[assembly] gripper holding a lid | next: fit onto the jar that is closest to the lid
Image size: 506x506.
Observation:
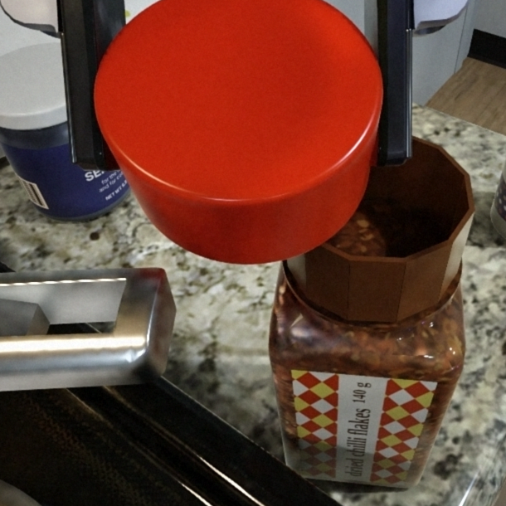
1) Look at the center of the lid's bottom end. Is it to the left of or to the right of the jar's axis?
left
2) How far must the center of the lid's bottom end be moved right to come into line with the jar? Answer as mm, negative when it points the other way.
30.7
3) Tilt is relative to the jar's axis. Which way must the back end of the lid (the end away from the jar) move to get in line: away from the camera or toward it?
Away from the camera
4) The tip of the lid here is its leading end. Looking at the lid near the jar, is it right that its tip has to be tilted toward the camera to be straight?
Yes
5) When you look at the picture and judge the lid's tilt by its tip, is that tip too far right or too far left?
The tip is too far left.
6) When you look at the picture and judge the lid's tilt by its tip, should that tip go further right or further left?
The tip should go further right.
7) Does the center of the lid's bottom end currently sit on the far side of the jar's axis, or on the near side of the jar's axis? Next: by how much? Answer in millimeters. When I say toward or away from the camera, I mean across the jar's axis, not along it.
near side, 3.4 mm
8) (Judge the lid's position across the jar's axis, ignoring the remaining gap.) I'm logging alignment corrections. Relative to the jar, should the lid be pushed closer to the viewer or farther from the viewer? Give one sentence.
It should be pushed farther from the viewer.
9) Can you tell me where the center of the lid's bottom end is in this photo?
x=251, y=161
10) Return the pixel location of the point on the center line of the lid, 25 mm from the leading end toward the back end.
x=240, y=91
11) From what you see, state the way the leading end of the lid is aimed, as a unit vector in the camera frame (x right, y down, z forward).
[-0.01, 0.40, 0.92]
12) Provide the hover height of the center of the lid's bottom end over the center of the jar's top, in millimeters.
13.1 mm
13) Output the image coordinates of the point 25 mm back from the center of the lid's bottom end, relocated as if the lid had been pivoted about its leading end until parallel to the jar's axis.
x=238, y=66
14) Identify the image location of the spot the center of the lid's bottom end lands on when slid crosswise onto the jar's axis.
x=380, y=148
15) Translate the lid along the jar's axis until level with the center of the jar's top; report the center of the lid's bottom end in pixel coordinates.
x=256, y=201
